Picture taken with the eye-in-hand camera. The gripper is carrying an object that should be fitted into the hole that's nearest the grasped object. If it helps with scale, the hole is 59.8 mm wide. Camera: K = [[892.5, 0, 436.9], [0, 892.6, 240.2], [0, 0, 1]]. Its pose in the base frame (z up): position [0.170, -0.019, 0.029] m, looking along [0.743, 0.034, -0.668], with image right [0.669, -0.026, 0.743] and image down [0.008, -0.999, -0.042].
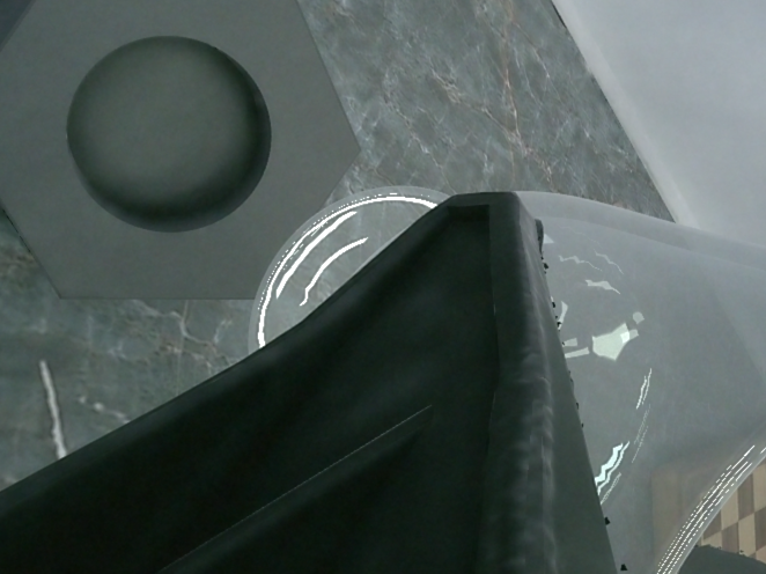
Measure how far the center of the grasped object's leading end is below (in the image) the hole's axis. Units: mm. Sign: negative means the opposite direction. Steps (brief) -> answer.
Leading end at (388, 327), hole at (173, 136)
Gap along the axis ≈ 123.7 mm
Pushed straight in, it lands at (262, 192)
Its miss has a component of 61.9 px down in the image
Scale that way ≈ 3.17 px/mm
Offset = 61.9 / 3.17 = 19.5 mm
So: 19.5

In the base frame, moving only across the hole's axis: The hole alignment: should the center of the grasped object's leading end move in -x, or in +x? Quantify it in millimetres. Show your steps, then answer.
Move right ≈ -26.1 mm, along [0.89, 0.09, 0.45]
Move down in the image ≈ -19.5 mm, along [0.22, -0.95, -0.23]
x: -26.1 × 0.89 + -19.5 × 0.22 = -27.5 mm
So: -x, 27.5 mm

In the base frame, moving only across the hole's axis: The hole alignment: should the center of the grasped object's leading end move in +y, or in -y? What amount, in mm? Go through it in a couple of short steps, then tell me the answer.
Move right ≈ -26.1 mm, along [0.89, 0.09, 0.45]
Move down in the image ≈ -19.5 mm, along [0.22, -0.95, -0.23]
y: -26.1 × 0.09 + -19.5 × -0.95 = 16.2 mm
So: +y, 16.2 mm

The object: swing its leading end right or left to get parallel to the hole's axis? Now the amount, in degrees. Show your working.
Leading end at (388, 327)
50 mm back along its center line: (518, 422)
If it were straight, that would be at (499, 446)
The difference has a component of 18.7 px right
At about 6.26 px/mm, that's 18.7 / 6.26 = 3.0 mm
Its rear end leans asin(3.0 / 50) = 3° that way, so its leading end points left
So: Right, 3°

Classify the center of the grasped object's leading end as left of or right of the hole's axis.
Right

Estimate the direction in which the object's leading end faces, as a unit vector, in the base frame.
[0.37, 0.23, -0.90]

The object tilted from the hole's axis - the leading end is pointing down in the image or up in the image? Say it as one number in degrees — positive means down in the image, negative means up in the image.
4

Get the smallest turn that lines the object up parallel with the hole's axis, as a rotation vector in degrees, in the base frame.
[4, -3, 1]
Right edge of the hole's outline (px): (271, 130)
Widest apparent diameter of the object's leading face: 288 px
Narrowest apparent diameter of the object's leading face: 253 px
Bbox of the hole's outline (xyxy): [66, 36, 271, 232]
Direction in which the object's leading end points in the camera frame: [-0.43, -0.19, 0.88]
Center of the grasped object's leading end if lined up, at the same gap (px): (249, 246)
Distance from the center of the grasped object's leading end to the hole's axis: 32.6 mm
